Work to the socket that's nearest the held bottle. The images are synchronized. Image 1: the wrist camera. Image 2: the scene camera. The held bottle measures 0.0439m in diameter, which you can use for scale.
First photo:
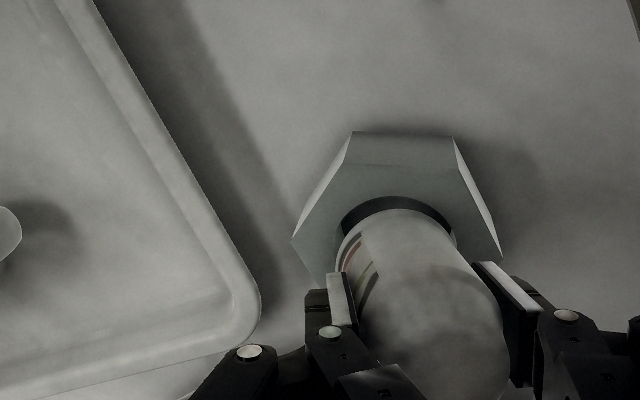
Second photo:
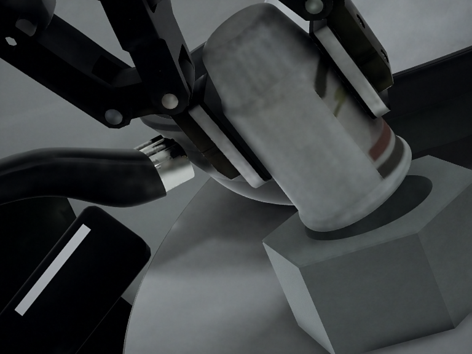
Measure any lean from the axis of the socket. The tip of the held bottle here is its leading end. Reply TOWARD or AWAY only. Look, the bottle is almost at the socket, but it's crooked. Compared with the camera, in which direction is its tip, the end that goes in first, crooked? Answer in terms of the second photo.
AWAY
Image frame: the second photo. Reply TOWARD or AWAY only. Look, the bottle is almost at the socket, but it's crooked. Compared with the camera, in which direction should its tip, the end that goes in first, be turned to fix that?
TOWARD
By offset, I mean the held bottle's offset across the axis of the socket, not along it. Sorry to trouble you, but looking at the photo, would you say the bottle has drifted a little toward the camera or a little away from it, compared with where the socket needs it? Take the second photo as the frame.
away
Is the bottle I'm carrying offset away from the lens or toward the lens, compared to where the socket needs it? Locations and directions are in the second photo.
It's offset away from the lens.
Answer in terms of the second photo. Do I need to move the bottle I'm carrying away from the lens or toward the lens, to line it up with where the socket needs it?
I need to move it toward the lens.
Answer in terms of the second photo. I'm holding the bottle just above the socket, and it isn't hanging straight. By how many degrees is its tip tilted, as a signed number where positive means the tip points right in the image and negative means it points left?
14°
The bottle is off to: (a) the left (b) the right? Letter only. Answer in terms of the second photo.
a
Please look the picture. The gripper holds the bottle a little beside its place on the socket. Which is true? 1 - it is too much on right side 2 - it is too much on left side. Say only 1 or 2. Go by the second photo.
2
